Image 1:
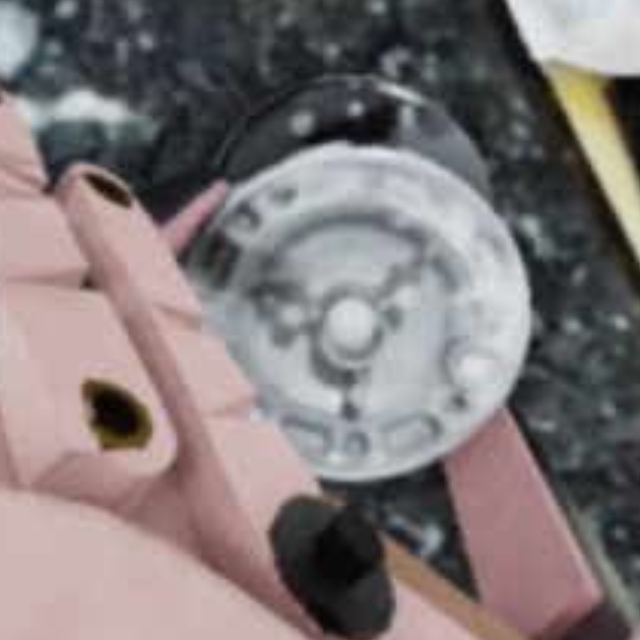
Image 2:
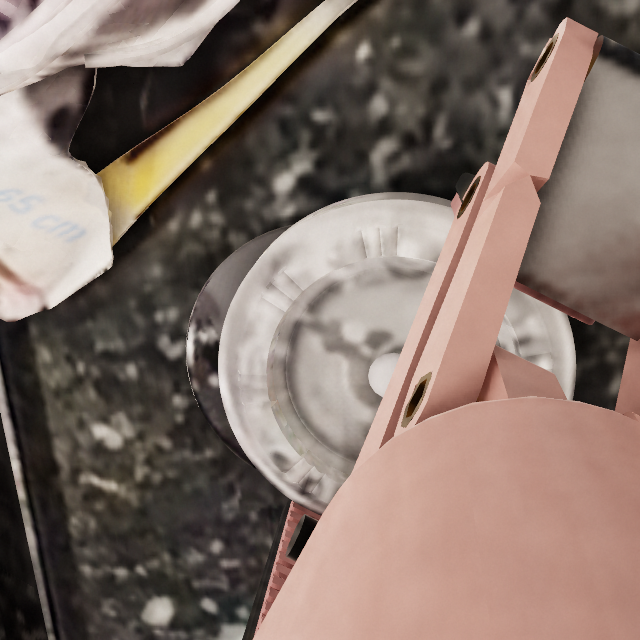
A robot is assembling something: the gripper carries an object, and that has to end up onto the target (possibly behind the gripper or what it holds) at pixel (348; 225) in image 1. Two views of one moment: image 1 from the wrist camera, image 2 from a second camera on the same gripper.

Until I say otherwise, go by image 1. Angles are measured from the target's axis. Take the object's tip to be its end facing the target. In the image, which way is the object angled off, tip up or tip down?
Tip up
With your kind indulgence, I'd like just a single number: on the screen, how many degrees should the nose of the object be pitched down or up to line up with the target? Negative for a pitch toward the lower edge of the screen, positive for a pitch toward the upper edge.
-3°
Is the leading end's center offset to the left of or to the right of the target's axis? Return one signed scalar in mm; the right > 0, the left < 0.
0.6
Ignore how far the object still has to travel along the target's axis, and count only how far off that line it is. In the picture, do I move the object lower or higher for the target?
Move it higher in the picture.
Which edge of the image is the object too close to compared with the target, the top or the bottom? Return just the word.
bottom
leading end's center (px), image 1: [350, 304]
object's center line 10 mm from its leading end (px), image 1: [350, 320]
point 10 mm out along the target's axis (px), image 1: [348, 234]
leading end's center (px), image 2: [393, 359]
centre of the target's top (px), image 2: [322, 367]
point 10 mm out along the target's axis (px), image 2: [315, 383]
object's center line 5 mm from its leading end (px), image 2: [393, 366]
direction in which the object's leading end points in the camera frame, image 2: [0.09, -0.30, 0.95]
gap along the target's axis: 4.6 mm
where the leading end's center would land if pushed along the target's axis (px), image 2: [394, 352]
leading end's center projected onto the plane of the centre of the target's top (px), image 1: [350, 298]
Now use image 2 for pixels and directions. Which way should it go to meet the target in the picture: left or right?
Left
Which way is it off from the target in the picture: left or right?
Right
